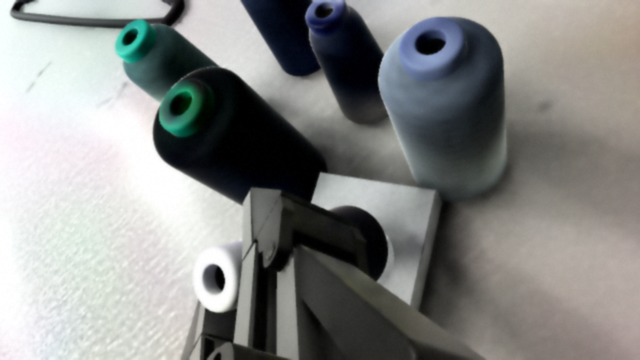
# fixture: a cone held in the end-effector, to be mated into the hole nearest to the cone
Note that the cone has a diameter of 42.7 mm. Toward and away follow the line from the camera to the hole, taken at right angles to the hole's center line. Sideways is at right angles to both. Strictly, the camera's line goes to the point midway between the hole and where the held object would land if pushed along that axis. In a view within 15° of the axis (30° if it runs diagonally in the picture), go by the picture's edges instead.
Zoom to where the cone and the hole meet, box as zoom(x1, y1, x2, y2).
zoom(180, 10, 520, 350)
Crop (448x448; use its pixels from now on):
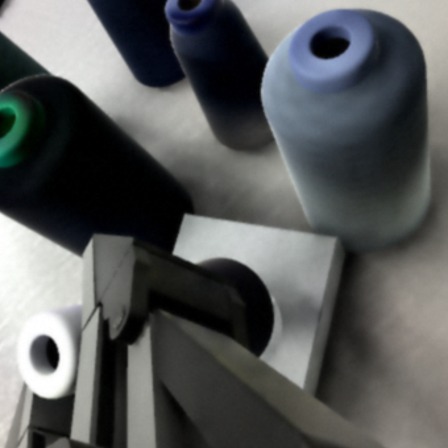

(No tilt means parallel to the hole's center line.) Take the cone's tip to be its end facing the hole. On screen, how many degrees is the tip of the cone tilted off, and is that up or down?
18°, up

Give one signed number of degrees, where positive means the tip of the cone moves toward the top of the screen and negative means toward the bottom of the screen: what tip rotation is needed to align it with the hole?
-18

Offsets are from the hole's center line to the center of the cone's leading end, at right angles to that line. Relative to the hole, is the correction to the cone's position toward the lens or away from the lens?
Away from the lens

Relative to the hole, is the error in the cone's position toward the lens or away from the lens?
Toward the lens
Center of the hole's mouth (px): (230, 326)
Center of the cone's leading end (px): (223, 313)
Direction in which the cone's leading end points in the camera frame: [0.52, 0.05, 0.86]
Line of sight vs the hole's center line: 21°
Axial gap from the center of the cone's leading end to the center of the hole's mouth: 24.2 mm
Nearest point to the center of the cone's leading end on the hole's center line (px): (211, 316)
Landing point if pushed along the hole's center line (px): (242, 323)
